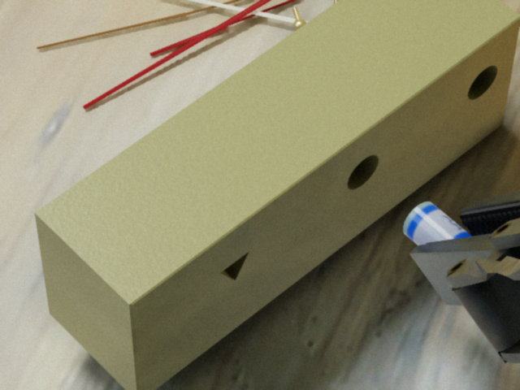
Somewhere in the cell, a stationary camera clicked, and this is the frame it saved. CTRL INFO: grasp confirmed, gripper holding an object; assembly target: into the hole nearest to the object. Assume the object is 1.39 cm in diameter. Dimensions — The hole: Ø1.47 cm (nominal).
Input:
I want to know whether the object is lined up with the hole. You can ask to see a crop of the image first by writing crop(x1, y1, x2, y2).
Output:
crop(330, 120, 490, 280)
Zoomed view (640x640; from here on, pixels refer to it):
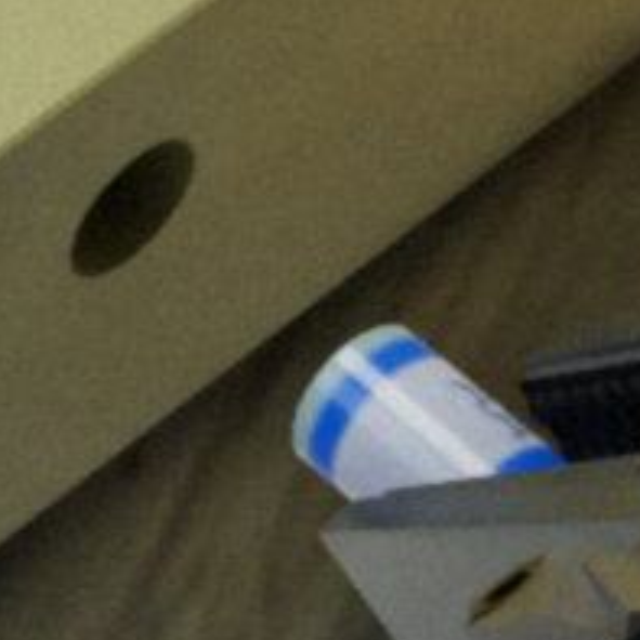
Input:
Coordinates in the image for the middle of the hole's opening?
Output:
(132, 208)
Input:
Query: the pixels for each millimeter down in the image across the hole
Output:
11.7
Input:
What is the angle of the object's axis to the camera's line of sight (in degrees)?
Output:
63 degrees
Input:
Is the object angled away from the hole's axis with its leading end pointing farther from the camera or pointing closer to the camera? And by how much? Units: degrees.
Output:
Farther, 6 degrees
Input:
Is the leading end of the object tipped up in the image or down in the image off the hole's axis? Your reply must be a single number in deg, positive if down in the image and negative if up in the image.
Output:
1
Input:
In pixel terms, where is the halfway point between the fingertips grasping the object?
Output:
(530, 532)
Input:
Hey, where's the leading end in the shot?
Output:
(349, 389)
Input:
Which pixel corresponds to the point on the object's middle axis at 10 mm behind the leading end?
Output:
(431, 458)
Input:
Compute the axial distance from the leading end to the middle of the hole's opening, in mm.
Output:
26.0 mm
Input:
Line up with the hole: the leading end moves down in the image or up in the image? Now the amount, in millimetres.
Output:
Down, 0.3 mm
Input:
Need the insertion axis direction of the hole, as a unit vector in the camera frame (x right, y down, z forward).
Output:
[-0.67, -0.60, 0.43]
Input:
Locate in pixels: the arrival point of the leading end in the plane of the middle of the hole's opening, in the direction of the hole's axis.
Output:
(134, 204)
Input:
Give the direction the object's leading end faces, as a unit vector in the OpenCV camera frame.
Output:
[-0.64, -0.57, 0.51]
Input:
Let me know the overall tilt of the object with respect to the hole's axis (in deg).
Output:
6 degrees
